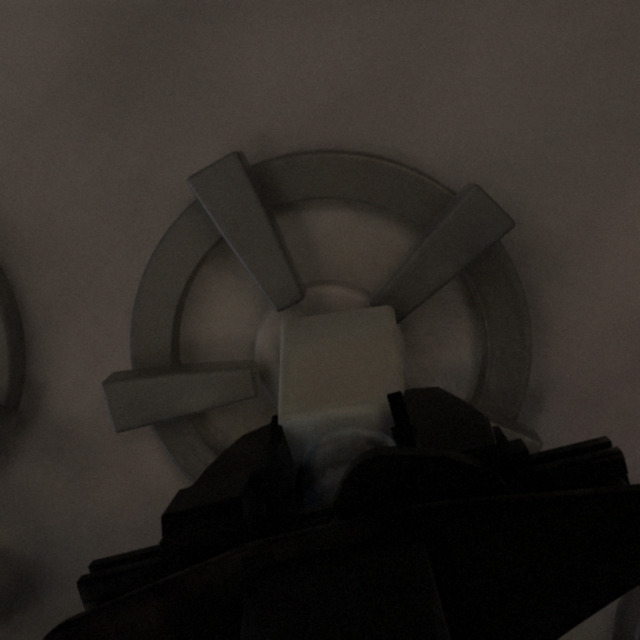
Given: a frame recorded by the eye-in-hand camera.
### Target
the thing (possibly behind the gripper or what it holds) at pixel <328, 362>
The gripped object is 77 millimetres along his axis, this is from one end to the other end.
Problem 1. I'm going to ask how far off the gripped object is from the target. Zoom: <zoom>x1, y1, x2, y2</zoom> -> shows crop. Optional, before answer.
<zoom>230, 240, 480, 490</zoom>
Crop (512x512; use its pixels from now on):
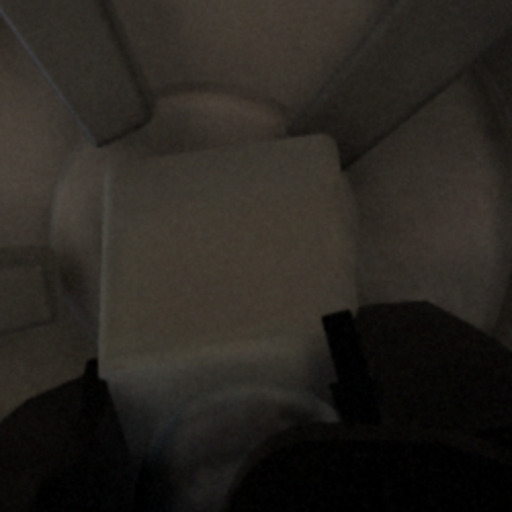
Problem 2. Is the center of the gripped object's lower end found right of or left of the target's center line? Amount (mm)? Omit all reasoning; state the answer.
5 mm right
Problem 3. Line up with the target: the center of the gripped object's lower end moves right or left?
Left
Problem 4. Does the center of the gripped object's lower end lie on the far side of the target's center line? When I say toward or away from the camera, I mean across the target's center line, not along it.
No
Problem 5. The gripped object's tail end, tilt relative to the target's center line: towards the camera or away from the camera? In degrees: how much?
7.9° away
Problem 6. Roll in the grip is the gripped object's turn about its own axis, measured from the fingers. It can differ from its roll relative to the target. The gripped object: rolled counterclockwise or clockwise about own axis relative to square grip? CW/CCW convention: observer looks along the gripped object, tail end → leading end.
Clockwise
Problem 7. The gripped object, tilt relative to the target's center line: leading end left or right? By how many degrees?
2.3° left
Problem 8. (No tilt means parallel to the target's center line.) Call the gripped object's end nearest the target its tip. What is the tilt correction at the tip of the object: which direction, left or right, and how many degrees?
Right, 2.3°
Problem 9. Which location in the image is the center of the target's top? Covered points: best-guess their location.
[201, 249]
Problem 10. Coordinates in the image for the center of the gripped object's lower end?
[234, 251]
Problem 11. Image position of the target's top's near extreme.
[208, 138]
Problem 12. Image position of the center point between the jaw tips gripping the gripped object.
[248, 430]
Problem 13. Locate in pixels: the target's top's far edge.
[194, 357]
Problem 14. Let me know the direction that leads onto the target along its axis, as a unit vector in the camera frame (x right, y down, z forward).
[0.04, -0.24, 0.97]
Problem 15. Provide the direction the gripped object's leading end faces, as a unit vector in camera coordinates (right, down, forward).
[0.01, -0.37, 0.93]
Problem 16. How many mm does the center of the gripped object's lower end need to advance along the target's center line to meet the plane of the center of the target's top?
13 mm
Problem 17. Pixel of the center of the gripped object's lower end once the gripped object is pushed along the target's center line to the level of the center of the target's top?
[235, 227]
